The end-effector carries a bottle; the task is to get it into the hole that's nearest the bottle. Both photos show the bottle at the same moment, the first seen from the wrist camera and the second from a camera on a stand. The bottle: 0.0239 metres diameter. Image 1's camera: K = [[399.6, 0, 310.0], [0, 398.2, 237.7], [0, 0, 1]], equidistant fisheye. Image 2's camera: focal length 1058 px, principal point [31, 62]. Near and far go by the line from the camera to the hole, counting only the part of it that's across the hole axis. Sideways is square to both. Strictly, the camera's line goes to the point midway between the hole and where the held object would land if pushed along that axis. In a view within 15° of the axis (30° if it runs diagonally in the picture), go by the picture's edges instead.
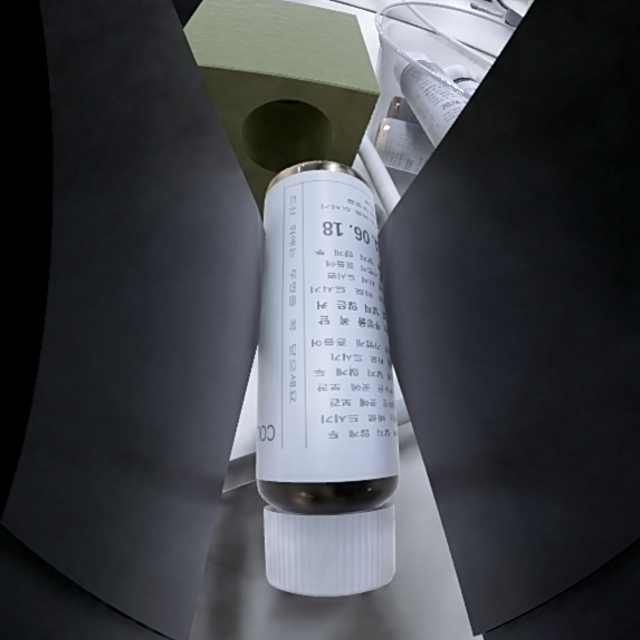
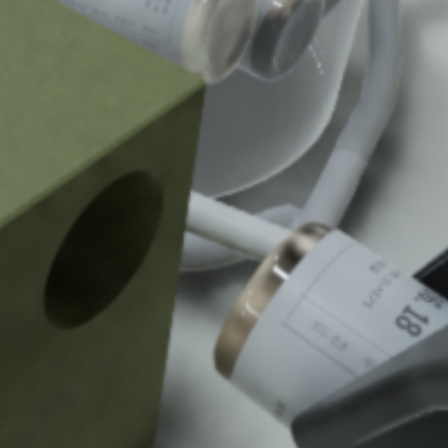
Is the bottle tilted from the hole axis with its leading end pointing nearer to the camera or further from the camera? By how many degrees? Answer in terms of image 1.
nearer, 7°
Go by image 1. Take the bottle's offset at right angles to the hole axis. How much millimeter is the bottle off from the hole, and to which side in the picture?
8 mm to the right
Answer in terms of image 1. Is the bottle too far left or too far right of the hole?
right
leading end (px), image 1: [318, 192]
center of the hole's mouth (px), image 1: [287, 139]
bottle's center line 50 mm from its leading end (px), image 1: [326, 426]
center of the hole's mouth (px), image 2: [106, 250]
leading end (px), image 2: [262, 291]
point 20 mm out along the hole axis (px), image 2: [227, 332]
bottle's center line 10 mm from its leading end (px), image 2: [329, 339]
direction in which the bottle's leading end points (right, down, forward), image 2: [-0.73, -0.49, 0.47]
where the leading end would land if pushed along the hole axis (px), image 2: [142, 214]
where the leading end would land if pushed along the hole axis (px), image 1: [316, 138]
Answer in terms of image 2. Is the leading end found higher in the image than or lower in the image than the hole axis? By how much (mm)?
higher, 7 mm
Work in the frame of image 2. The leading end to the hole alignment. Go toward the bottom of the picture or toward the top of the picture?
down
